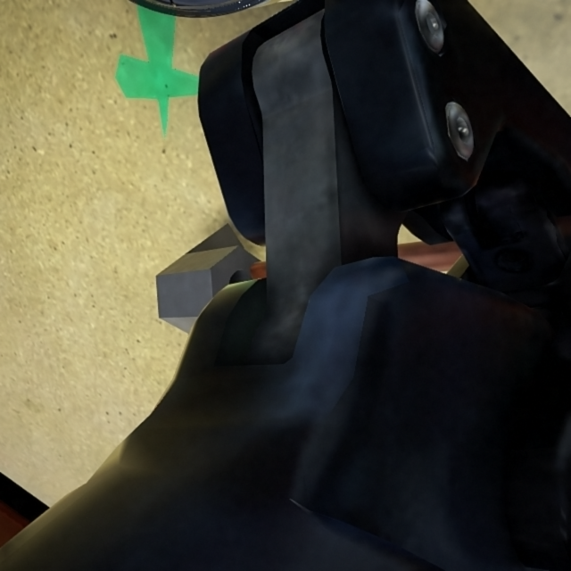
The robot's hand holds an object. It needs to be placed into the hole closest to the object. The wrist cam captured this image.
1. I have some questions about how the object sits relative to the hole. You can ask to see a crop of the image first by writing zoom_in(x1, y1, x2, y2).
zoom_in(170, 220, 300, 350)
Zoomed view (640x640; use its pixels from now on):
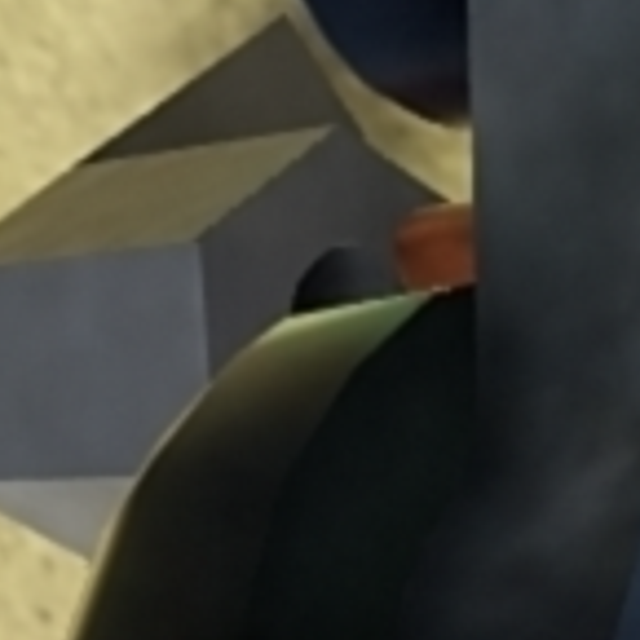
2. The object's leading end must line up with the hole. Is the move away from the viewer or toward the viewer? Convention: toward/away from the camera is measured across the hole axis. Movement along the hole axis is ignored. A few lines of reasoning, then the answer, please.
Leading end at [413, 276], hole at [360, 346]
Gap along the axis ≈ 2.6 mm
Pushed straight in, it lands at [393, 278]
Its miss has a component of 38.3 px away from the viewer
Scale that way ≈ 9.03 px/mm
Offset = 38.3 / 9.03 = 4.2 mm
Answer: toward
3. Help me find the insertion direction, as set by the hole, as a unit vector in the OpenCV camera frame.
[-0.69, 0.05, 0.72]
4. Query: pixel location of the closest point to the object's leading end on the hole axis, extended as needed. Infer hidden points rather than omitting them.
[380, 345]
